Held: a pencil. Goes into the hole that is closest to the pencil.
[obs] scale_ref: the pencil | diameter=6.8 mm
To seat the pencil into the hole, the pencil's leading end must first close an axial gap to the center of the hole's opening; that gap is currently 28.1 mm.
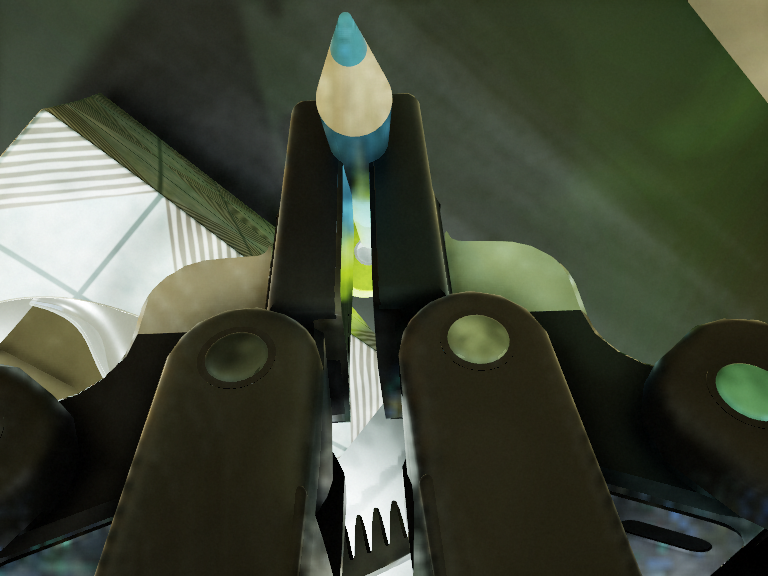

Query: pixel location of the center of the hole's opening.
[368, 251]
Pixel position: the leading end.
[369, 239]
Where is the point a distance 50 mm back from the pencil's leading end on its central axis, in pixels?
[368, 224]
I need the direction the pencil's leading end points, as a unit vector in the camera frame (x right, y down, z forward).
[-0.02, -0.01, 1.00]
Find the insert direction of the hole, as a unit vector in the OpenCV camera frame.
[-0.13, 0.15, 0.98]
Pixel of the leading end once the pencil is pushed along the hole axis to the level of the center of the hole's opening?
[362, 255]
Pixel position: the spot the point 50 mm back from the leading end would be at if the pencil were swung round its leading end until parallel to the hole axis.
[389, 196]
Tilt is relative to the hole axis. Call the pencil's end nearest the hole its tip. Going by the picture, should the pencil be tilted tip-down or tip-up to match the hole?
tip-down
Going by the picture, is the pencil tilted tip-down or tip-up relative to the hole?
tip-up
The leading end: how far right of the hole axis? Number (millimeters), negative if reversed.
-2
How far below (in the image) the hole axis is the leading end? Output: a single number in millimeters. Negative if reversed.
+2
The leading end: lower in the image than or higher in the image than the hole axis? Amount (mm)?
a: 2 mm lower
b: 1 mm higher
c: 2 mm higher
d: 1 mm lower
a
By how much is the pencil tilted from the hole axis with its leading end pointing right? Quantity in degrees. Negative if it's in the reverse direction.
+7
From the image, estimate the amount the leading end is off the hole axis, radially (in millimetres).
3 mm
